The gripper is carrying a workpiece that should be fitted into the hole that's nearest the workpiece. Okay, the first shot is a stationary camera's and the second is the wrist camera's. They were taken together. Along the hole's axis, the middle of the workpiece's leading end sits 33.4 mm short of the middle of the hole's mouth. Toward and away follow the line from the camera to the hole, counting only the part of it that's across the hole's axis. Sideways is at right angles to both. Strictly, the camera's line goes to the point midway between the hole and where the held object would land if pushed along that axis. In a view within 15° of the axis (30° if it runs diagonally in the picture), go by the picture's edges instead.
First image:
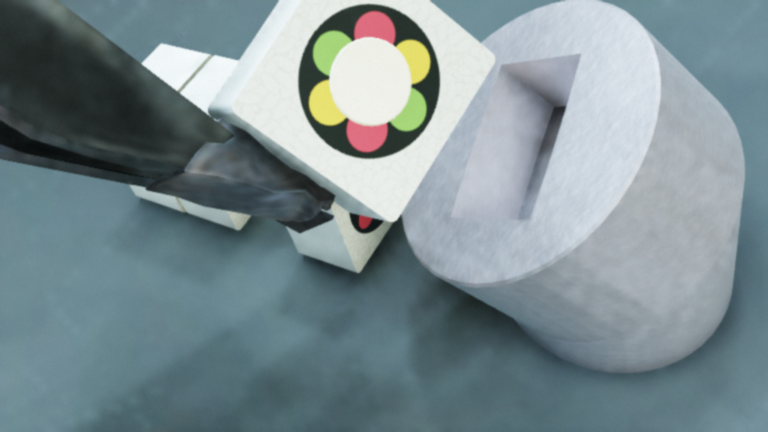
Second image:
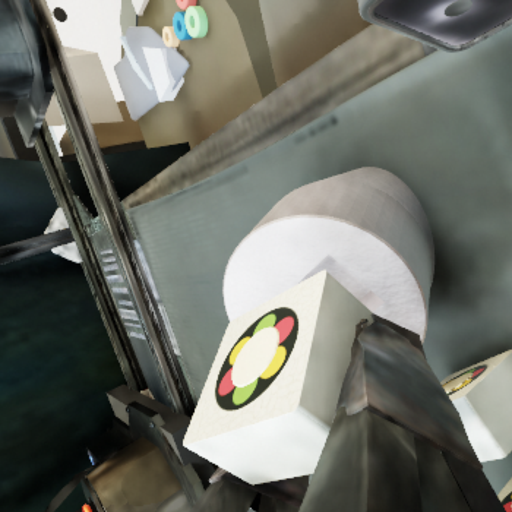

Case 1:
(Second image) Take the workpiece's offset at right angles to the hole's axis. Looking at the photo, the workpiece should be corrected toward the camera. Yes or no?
No

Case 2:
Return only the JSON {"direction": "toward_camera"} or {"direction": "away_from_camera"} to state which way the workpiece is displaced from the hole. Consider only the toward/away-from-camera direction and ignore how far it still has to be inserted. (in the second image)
{"direction": "toward_camera"}
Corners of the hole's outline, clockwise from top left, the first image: (500, 64), (583, 53), (531, 220), (449, 217)
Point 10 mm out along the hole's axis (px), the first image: (487, 117)
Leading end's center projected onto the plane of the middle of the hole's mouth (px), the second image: (329, 264)
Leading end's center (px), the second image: (301, 320)

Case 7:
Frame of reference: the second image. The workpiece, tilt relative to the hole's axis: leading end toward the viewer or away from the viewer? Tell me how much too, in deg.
Toward, 13 deg

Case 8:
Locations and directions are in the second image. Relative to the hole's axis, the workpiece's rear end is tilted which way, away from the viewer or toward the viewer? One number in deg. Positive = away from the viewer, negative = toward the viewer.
13

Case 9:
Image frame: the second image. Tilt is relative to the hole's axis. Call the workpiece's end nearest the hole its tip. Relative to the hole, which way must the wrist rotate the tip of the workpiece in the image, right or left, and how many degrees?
Right, 9 degrees

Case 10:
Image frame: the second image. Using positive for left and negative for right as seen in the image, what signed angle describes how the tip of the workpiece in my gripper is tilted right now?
9°
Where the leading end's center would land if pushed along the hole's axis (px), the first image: (524, 208)
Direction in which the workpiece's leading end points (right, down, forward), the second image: [0.20, -0.68, 0.71]

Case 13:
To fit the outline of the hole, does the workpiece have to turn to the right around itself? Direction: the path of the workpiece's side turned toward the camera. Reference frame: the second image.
No

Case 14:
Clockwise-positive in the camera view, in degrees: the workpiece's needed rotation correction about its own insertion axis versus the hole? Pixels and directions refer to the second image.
-11°
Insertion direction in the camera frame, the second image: [0.29, -0.46, 0.84]
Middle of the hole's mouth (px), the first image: (514, 137)
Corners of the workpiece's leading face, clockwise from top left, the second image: (229, 321), (327, 268), (382, 318), (281, 360)
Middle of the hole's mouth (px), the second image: (318, 313)
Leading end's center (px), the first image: (423, 139)

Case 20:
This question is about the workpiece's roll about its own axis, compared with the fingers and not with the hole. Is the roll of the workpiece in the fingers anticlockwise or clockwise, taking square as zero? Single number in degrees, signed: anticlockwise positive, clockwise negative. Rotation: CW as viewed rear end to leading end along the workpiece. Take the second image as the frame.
-11

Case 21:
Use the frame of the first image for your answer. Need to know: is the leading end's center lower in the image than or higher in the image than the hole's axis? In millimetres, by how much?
Lower, 12 mm

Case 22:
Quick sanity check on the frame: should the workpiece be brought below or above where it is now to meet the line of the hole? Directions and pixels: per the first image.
Above
